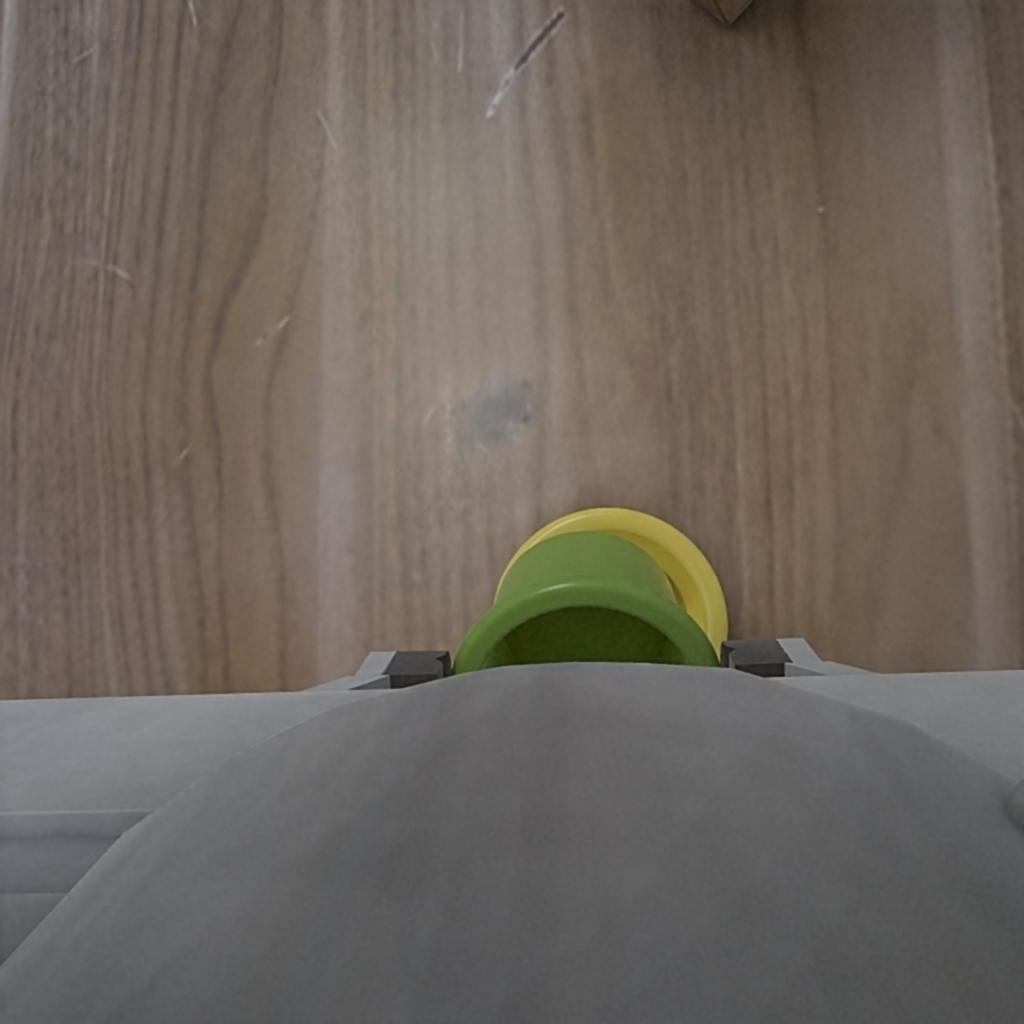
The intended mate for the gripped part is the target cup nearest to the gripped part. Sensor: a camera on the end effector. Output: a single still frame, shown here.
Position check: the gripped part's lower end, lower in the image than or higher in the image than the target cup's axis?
higher

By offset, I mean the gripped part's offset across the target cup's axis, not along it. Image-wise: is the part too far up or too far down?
Too far up

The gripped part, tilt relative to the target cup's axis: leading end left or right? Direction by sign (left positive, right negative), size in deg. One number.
3

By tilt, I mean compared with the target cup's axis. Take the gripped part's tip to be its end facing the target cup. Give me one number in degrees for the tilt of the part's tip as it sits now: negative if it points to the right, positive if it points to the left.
+3°

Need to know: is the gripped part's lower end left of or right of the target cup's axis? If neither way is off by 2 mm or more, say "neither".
left

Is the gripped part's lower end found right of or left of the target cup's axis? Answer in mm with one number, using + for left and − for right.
4.4

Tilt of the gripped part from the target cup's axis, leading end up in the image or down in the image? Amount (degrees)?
up, 30°

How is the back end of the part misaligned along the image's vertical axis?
Tilted down
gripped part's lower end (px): (585, 612)
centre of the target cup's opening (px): (607, 624)
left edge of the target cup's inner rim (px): (512, 624)
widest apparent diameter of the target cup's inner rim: 193 px
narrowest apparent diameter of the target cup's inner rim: 189 px
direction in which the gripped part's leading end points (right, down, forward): [0.06, -0.38, 0.92]
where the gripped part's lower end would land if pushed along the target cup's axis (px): (588, 613)
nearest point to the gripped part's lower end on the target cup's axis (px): (605, 623)
